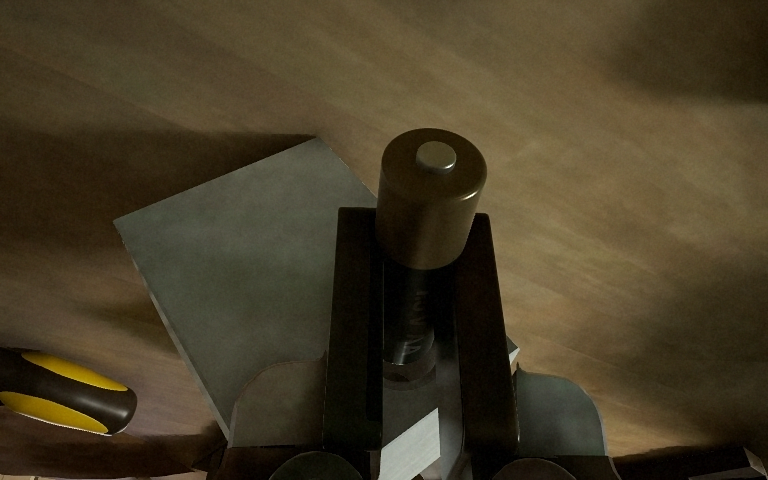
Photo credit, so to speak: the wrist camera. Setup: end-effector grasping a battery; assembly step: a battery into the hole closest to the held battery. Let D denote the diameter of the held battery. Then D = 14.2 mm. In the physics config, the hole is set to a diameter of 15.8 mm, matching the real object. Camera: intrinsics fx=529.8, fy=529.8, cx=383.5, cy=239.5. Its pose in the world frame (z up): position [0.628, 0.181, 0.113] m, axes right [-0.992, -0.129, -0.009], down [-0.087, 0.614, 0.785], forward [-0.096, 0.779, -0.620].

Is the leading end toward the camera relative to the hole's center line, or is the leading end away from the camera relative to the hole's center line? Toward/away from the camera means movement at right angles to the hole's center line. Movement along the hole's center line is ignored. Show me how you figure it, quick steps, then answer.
Leading end at (398, 334), hole at (400, 345)
Gap along the axis ≈ 0.7 mm
Pushed straight in, it lands at (398, 336)
Its miss has a component of 8.1 px away from the camera
Scale that way ≈ 4.37 px/mm
Offset = 8.1 / 4.37 = 1.9 mm
So: Away
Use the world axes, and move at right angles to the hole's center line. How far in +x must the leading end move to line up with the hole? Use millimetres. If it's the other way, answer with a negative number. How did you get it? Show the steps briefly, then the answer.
Move right ≈ 0.8 mm, along [-0.98, -0.05, 0.20]
Move away from the camera ≈ -1.8 mm, along [-0.20, -0.01, -0.98]
x: 0.8 × -0.98 + -1.8 × -0.2 = -0.4 mm
So: -0.4
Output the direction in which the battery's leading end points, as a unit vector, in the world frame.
[-0.05, 1.00, -0.01]
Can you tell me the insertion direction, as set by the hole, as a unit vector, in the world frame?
[-0.05, 1.00, 0.00]
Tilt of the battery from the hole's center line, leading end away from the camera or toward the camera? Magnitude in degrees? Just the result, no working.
Away, 1°
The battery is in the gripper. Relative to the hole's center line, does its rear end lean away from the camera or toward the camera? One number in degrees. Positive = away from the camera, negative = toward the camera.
-1
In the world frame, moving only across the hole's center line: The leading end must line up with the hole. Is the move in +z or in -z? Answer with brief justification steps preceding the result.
Move right ≈ 0.8 mm, along [-0.98, -0.05, 0.20]
Move away from the camera ≈ -1.8 mm, along [-0.20, -0.01, -0.98]
z: 0.8 × 0.2 + -1.8 × -0.98 = 1.9 mm
So: +z
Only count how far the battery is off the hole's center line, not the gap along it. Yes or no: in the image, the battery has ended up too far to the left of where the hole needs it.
Yes
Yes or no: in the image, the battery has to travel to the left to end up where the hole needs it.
No
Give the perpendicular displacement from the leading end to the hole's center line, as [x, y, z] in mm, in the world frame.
[-0.5, 0.0, 2.0]
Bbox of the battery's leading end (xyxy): [363, 304, 432, 367]
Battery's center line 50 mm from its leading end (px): (436, 155)
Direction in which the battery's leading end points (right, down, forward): [-0.08, 0.61, 0.79]
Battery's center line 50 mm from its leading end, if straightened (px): (436, 152)
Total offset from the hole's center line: 2.0 mm
